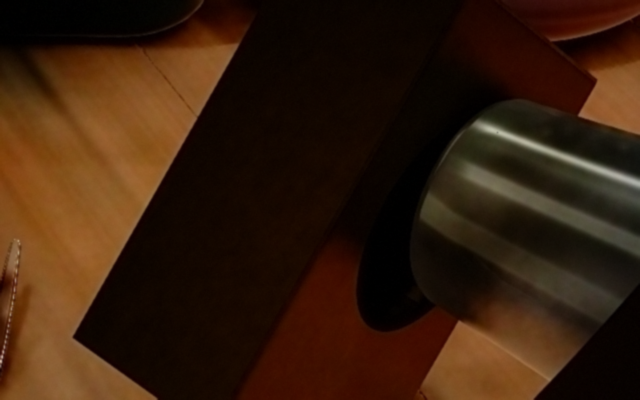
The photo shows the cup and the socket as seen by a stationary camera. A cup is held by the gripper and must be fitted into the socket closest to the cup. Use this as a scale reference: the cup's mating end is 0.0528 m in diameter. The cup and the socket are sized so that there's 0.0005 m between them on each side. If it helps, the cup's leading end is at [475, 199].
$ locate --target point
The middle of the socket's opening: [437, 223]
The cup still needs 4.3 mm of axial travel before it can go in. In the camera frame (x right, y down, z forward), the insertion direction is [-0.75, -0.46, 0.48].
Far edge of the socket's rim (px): [481, 248]
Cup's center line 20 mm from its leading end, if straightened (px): [548, 242]
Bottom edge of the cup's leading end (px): [425, 295]
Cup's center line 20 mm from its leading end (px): [549, 234]
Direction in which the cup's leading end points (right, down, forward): [-0.74, -0.37, 0.55]

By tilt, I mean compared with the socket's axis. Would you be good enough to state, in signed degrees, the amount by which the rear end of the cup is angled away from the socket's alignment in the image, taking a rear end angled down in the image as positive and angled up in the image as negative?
-4°

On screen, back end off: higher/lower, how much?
Higher, 4°
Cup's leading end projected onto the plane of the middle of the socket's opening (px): [459, 190]
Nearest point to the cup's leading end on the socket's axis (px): [452, 232]

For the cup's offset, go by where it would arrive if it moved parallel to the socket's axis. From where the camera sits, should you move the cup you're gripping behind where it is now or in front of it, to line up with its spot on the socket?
In front

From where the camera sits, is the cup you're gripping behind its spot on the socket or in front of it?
Behind

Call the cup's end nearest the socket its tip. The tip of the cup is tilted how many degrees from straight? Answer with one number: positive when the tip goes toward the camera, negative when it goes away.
-5°

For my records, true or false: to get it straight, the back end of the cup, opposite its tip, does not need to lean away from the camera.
False
